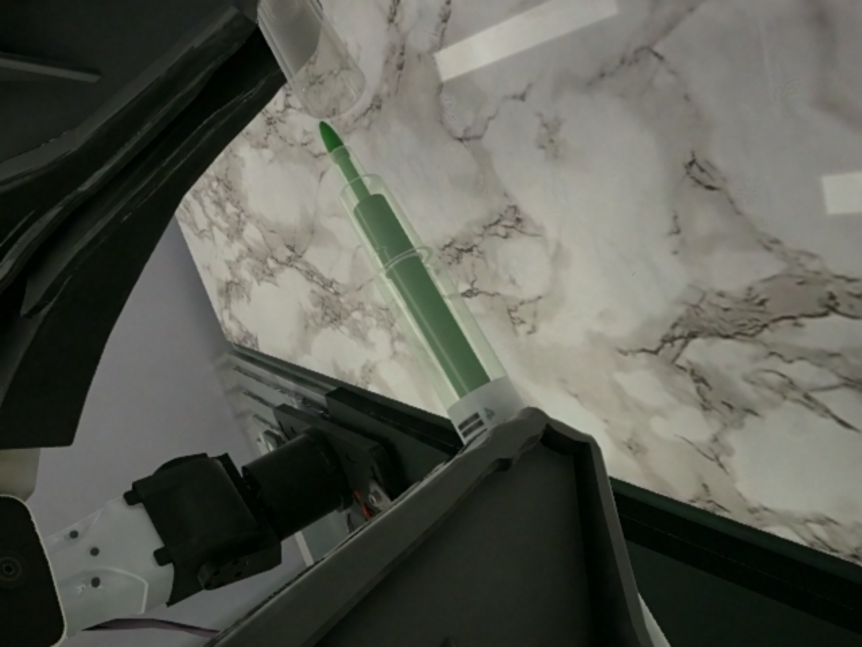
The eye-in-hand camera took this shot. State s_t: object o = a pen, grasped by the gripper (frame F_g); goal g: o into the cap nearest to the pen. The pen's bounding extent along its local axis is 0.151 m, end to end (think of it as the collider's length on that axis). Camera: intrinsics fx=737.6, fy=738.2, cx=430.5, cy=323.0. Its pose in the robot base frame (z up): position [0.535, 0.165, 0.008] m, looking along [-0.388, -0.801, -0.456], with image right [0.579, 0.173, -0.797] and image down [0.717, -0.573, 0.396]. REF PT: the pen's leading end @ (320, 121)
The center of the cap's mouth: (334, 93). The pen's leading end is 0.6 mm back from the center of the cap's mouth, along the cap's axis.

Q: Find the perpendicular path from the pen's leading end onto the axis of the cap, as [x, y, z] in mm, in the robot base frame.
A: [0.7, 4.6, -1.9]
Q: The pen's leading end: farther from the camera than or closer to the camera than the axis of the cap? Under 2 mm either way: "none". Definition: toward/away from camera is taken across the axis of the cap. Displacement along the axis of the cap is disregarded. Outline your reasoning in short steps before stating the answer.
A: Leading end at (320, 121), cap at (334, 93)
Gap along the axis ≈ 0.6 mm
Pushed straight in, it lands at (319, 118)
Its miss has a component of 14.0 px farther from the camera
Scale that way ≈ 4.4 px/mm
Offset = 14.0 / 4.4 = 3.2 mm
Answer: farther
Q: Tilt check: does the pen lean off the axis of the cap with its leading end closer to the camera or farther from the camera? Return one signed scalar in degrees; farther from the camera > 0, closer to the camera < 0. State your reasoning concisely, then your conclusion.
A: If it were straight, the pen would be seen about 52° from end-on
It's seen about 57° from end-on
Its back end leans 57 - 52 = 5° farther from the camera, so its leading end points closer to the camera
Answer: -5
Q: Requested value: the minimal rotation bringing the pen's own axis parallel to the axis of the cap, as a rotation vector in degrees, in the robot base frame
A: [-1, -2, 5]
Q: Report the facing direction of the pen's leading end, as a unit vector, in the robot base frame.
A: [-0.98, 0.18, -0.07]
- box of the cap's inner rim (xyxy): [307, 70, 360, 114]
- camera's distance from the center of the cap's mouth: 11.6 cm
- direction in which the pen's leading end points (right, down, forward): [-0.48, -0.84, 0.26]
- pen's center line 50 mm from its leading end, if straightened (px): (481, 398)
